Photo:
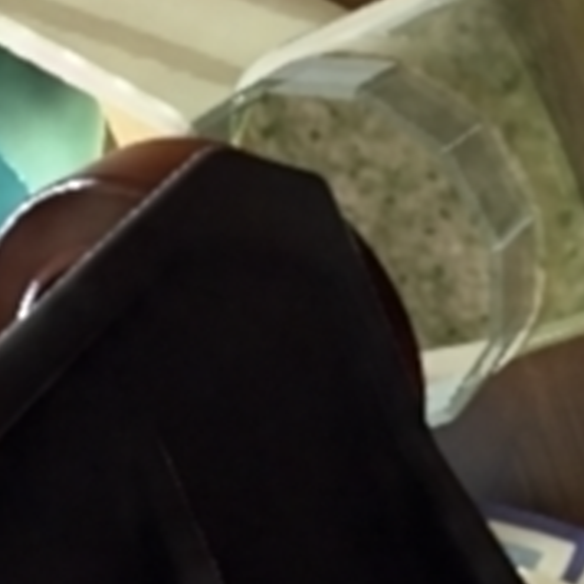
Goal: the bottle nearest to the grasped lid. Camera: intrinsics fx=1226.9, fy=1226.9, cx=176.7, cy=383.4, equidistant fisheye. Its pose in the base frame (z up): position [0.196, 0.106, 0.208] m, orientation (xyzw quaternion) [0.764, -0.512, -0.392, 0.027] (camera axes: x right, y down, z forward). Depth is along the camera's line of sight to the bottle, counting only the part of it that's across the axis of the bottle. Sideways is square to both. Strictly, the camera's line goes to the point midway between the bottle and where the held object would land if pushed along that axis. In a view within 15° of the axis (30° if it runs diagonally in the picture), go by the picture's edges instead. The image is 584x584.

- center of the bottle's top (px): (322, 268)
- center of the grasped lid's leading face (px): (221, 351)
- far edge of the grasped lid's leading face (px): (108, 438)
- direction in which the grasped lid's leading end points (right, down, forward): [0.58, -0.45, 0.68]
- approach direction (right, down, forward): [0.57, -0.44, 0.69]
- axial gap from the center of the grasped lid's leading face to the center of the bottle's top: 8.0 mm
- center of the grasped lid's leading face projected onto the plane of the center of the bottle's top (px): (264, 318)
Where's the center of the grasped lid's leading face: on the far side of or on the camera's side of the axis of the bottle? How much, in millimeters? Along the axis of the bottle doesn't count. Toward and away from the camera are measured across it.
far side, 9.9 mm
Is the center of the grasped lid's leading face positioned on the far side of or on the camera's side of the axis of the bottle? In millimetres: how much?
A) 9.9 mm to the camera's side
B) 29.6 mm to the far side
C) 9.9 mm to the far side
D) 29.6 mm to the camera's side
C
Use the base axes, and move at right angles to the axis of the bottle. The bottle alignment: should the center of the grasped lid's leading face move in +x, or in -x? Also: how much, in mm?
+x, 8.8 mm
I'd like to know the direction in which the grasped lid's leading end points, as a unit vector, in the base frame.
[0.01, -0.01, -1.00]
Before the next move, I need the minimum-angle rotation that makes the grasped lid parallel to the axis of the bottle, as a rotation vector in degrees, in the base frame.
[1, 1, 0]
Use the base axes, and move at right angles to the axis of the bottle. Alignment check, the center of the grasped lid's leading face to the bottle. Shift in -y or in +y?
-y
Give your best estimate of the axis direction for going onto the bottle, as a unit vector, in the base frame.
[0.00, 0.00, -1.00]
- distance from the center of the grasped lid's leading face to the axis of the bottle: 9.9 mm
